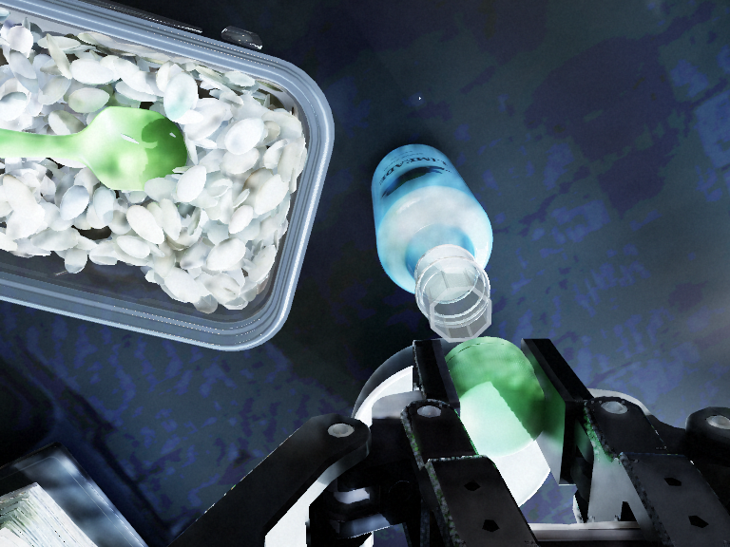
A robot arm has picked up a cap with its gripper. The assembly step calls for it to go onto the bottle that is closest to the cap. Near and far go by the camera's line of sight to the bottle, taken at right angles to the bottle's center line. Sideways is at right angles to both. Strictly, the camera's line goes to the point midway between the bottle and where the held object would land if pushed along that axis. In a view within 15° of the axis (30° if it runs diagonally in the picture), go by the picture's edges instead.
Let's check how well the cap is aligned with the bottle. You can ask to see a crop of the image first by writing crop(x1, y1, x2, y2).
crop(360, 270, 580, 490)
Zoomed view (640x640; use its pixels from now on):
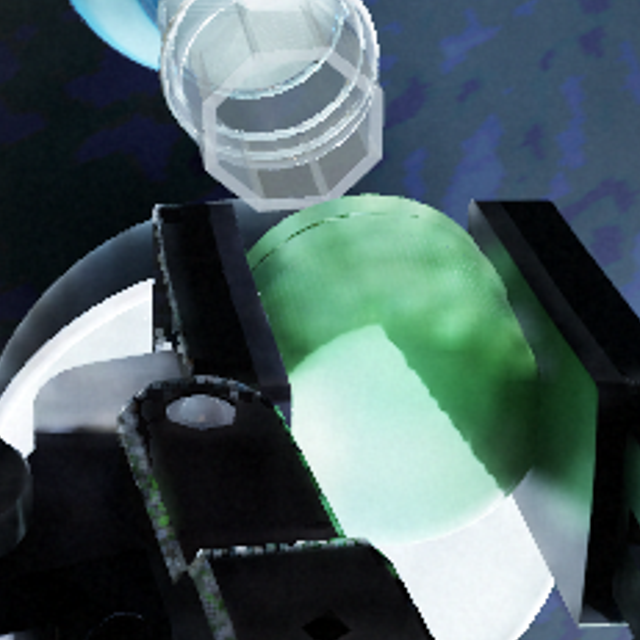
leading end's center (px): (358,310)
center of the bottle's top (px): (293,130)
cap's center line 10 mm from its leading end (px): (380,373)
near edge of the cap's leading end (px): (318,201)
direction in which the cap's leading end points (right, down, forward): [-0.01, -0.40, 0.91]
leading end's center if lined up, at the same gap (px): (347,279)
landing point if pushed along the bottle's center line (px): (303,158)
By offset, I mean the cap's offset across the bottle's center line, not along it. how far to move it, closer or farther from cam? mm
closer, 4 mm
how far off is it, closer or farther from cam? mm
farther, 4 mm
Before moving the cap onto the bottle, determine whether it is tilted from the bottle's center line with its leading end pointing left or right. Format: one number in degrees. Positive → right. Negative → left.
+1
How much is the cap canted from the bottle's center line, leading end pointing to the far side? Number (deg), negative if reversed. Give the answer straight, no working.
-1
